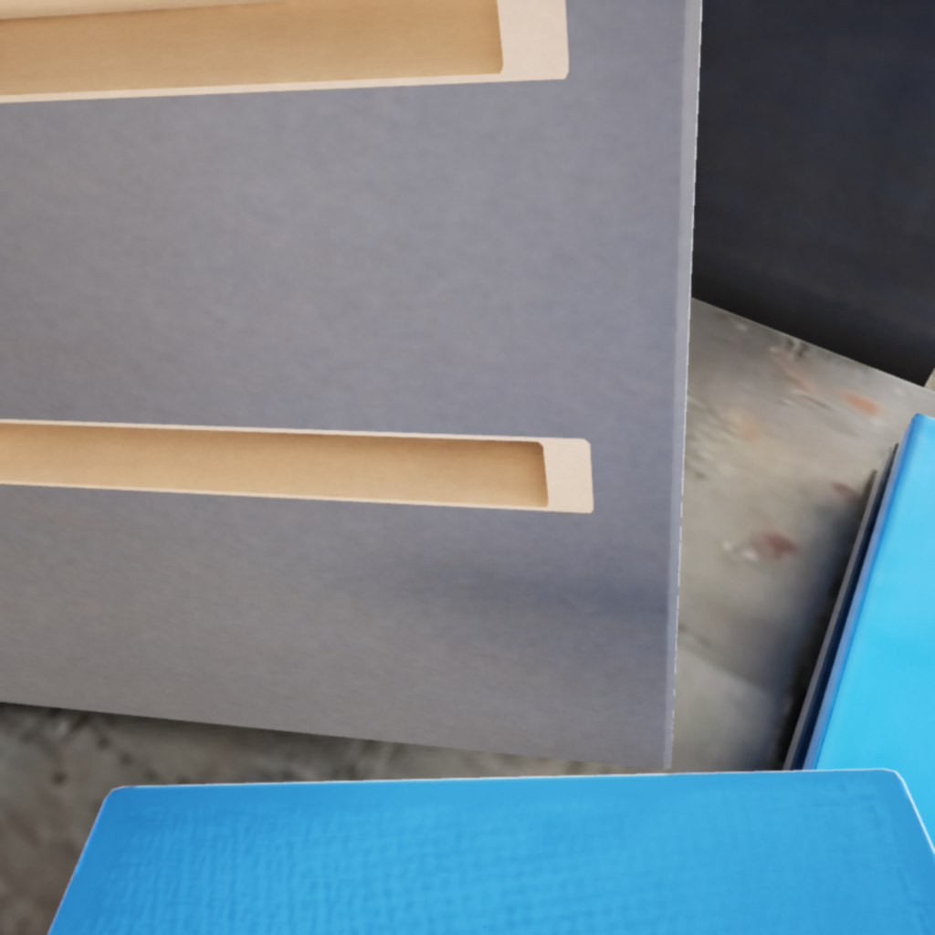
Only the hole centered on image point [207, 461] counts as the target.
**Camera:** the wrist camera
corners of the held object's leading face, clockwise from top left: (120, 770), (900, 764), (883, 821), (140, 824)
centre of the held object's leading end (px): (503, 796)
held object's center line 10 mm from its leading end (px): (503, 900)
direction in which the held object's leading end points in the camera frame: [0.03, -0.56, 0.83]

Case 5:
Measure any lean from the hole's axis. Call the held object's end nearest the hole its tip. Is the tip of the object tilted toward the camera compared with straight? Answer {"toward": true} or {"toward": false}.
{"toward": false}

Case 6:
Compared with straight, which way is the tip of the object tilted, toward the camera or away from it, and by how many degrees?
Away from the camera, 15°

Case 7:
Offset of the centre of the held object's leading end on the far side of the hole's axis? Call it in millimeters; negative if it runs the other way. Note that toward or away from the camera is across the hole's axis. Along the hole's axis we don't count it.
0

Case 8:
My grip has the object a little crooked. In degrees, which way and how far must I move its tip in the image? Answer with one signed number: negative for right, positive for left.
-5°

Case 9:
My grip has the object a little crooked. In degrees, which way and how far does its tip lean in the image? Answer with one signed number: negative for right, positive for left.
5°
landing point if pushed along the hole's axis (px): (540, 565)

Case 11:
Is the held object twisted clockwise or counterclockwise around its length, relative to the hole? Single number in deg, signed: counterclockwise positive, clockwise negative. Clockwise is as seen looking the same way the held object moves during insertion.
-3

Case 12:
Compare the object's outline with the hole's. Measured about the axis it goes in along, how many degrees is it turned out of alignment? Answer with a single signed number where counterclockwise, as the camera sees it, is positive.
-3 degrees
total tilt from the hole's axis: 15°
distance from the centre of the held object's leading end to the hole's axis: 36 mm
